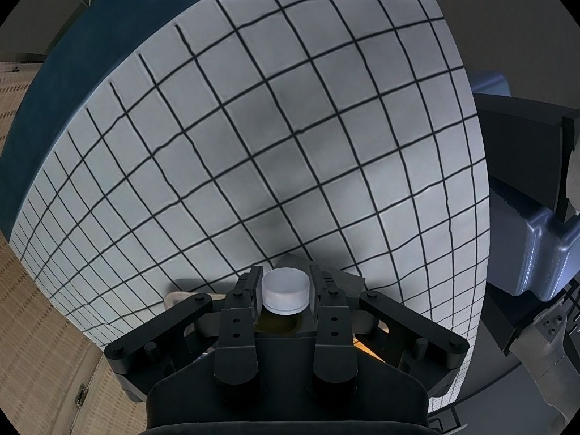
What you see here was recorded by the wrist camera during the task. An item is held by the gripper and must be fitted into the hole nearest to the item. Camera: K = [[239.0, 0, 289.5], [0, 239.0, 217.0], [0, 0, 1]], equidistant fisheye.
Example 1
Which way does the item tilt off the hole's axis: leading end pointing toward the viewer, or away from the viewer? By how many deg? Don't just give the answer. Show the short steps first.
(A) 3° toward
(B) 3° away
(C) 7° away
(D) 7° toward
Leading end at (285, 299)
10 mm back along its center line: (285, 287)
If it were straight, that would be at (287, 289)
The difference has a component of 1.4 px away from the viewer
At about 1.08 px/mm, that's 1.4 / 1.08 = 1.3 mm
Its back end leans asin(1.3 / 10) = 7° that way, so its leading end points toward the viewer
Answer: D
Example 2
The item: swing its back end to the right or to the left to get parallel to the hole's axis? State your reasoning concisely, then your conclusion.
Leading end at (285, 299)
10 mm back along its center line: (285, 287)
If it were straight, that would be at (287, 289)
The difference has a component of 1.8 px to the left
At about 1.58 px/mm, that's 1.8 / 1.58 = 1.1 mm
Its back end leans asin(1.1 / 10) = 6° that way, so its leading end points to the right
Answer: Right
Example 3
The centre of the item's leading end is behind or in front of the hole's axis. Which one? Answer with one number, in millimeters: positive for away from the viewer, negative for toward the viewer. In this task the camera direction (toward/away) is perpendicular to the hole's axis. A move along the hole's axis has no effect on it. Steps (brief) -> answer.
Leading end at (285, 299), hole at (274, 315)
Gap along the axis ≈ 15.6 mm
Pushed straight in, it lands at (283, 314)
Its miss has a component of 2.3 px away from the viewer
Scale that way ≈ 1.08 px/mm
Offset = 2.3 / 1.08 = 2.1 mm
Answer: 2.1
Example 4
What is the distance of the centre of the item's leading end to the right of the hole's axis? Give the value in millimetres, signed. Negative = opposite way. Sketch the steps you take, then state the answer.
Leading end at (285, 299), hole at (274, 315)
Gap along the axis ≈ 15.6 mm
Pushed straight in, it lands at (283, 314)
Its miss has a component of 8.9 px to the right
Scale that way ≈ 1.44 px/mm
Offset = 8.9 / 1.44 = 6.2 mm
Answer: 6.2
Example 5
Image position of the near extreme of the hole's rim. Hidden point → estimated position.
(272, 334)
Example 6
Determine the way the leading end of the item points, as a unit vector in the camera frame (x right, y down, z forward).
[0.01, 0.95, 0.32]
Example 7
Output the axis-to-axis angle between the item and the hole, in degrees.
10
